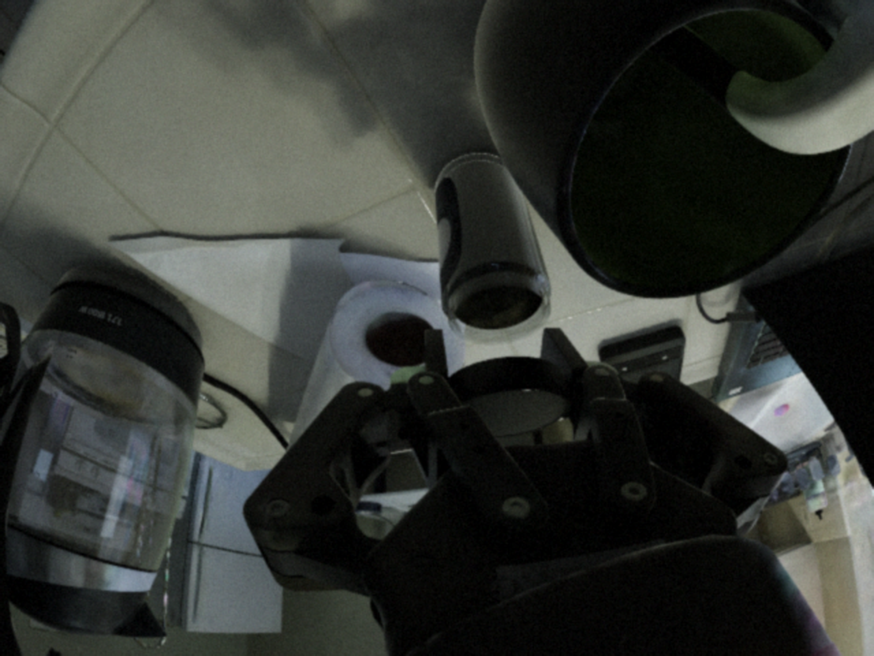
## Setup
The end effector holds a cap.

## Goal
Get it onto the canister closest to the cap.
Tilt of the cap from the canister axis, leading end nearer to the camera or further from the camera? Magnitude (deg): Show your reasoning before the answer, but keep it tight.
If it were straight, the cap would be seen about 64° from end-on
It's seen about 65° from end-on
Its rear end leans 65 - 64 = 1° further from the camera, so its leading end points nearer to the camera
So: nearer, 1 deg
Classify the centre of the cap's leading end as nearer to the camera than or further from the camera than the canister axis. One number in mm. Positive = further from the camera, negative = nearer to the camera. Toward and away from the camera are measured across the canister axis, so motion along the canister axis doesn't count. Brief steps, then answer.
Leading end at x=503, y=387, canister at x=498, y=305
Gap along the axis ≈ 30.9 mm
Pushed straight on, it lands at x=493, y=318
Its miss has a component of 12.0 px further from the camera
Scale that way ≈ 1.52 px/mm
Offset = 12.0 / 1.52 = 7.9 mm
So: +7.9
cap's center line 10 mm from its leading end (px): x=506, y=412
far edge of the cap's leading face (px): x=506, y=410
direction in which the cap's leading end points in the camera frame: [-0.03, -0.83, 0.56]
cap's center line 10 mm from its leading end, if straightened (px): x=506, y=412
